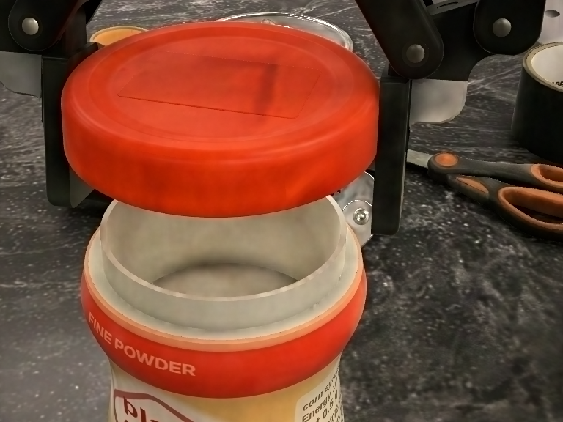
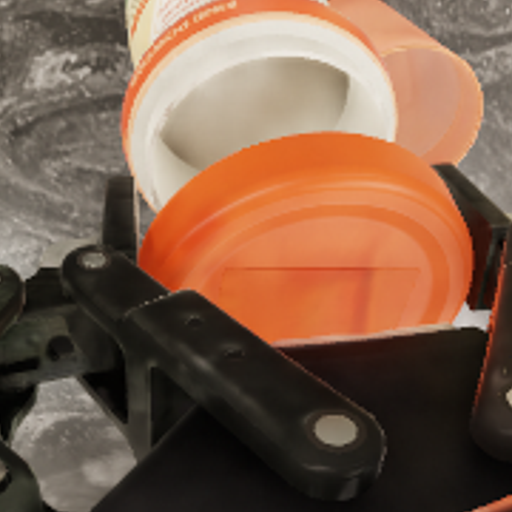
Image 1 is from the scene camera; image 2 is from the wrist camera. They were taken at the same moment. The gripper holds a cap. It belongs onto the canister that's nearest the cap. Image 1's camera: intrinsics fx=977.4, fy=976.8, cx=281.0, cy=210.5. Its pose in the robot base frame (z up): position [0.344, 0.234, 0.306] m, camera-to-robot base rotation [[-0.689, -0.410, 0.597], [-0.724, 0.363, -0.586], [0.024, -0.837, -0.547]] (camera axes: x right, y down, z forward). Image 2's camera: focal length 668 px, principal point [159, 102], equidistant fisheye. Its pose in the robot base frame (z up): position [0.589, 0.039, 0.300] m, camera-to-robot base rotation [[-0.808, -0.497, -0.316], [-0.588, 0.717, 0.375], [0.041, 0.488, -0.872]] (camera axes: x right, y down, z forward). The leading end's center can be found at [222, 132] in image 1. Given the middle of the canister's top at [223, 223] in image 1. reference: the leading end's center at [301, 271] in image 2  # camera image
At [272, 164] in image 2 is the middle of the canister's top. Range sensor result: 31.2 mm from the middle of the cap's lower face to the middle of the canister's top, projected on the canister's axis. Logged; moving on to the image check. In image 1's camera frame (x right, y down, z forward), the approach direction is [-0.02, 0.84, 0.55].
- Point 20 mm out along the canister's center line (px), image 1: [223, 156]
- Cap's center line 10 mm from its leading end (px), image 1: [221, 94]
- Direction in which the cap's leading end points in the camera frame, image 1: [-0.01, 0.84, 0.54]
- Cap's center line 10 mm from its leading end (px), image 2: [310, 303]
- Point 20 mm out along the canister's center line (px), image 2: [288, 214]
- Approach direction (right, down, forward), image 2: [-0.04, -0.49, 0.87]
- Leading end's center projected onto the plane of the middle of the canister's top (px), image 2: [276, 189]
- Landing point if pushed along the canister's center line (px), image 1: [223, 240]
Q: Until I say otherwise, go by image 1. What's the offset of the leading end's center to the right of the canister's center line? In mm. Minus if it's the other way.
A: -0.1
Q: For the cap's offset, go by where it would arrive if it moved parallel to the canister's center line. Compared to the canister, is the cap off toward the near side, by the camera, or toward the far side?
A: Toward the near side, 8.1 mm.
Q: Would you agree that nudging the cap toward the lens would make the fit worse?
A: Yes
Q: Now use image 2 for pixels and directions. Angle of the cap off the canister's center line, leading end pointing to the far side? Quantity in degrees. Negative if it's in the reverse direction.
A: 1
